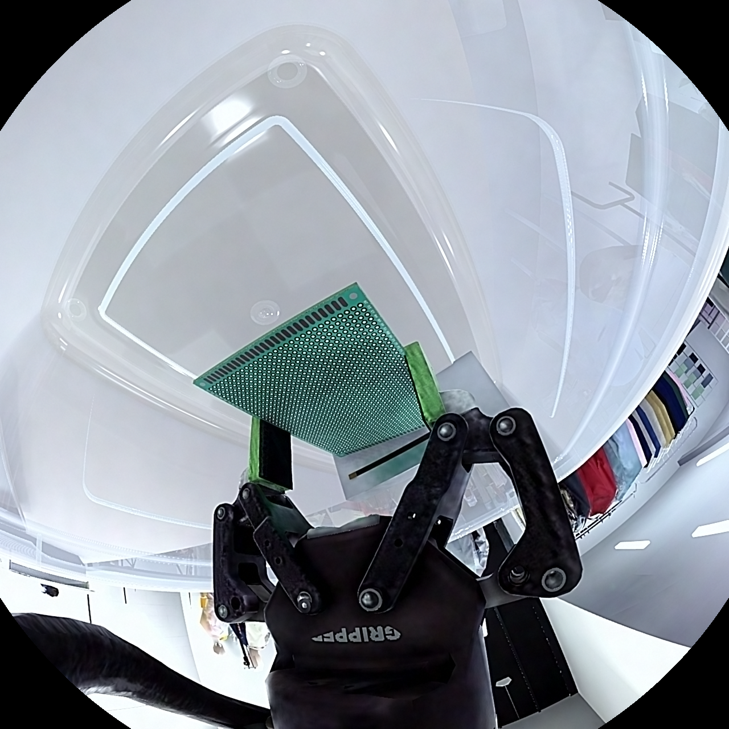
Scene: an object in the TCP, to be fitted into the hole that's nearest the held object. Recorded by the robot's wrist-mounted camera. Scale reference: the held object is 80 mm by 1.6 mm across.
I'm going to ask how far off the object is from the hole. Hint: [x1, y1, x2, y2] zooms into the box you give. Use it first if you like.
[180, 180, 560, 560]
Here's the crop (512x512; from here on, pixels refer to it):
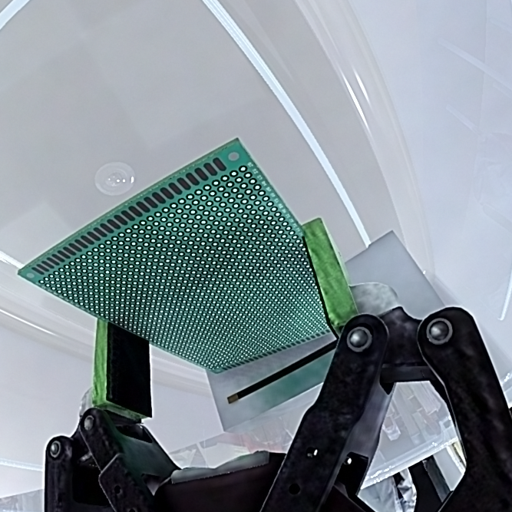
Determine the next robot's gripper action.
Roll the object 9° counterclockwise, as seen from its back end. Shift the object 0.006 m right and 0.005 m down in the image. Then guide it straight in.
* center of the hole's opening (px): [305, 360]
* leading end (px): [286, 348]
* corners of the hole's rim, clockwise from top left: [236, 393], [376, 316], [379, 322], [238, 399]
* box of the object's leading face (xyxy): [216, 316, 363, 374]
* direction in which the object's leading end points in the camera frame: [0.46, 0.47, 0.75]
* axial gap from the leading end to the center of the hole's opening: 0.010 m
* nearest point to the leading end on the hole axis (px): [298, 355]
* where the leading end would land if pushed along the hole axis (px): [293, 353]
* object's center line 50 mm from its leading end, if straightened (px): [234, 313]
